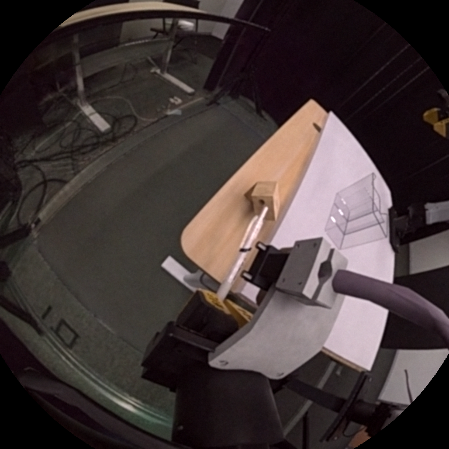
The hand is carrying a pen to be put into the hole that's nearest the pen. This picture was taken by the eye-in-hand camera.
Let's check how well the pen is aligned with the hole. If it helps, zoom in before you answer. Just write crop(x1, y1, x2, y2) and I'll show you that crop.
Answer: crop(220, 160, 320, 260)
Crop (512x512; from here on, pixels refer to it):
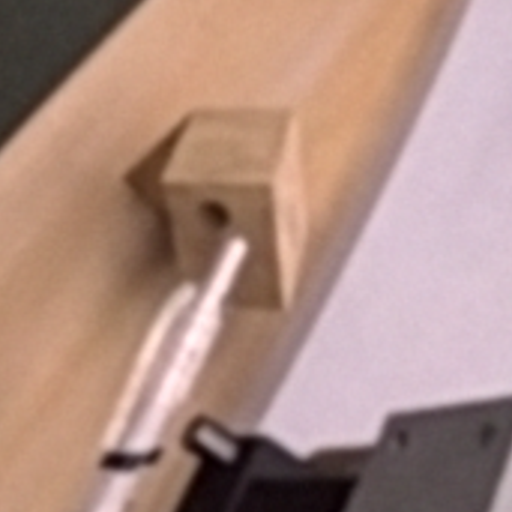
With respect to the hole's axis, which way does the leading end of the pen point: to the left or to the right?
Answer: right
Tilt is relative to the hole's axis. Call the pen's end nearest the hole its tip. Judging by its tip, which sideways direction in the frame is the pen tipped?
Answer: Right
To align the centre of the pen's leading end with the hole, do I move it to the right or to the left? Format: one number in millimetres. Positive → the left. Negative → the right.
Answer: +7.6
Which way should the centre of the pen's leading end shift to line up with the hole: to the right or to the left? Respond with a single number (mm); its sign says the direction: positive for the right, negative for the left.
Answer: -7.6
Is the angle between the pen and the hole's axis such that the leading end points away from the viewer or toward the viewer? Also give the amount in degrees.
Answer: toward, 24°
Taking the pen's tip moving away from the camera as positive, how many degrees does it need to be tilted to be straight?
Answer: 24°
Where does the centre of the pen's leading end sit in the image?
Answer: (240, 237)
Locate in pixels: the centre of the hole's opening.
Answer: (212, 215)
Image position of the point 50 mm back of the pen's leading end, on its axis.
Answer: (144, 430)
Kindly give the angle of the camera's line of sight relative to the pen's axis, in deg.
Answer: 64°
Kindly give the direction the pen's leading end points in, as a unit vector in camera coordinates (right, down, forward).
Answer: [0.47, -0.84, 0.25]
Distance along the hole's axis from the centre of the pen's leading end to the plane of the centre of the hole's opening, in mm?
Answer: 2.8 mm
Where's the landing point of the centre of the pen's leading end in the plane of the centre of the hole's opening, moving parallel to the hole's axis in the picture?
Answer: (242, 229)
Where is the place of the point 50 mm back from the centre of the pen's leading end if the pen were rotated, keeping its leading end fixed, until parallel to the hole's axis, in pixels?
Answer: (184, 398)
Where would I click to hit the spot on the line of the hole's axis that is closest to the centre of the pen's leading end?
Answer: (210, 222)
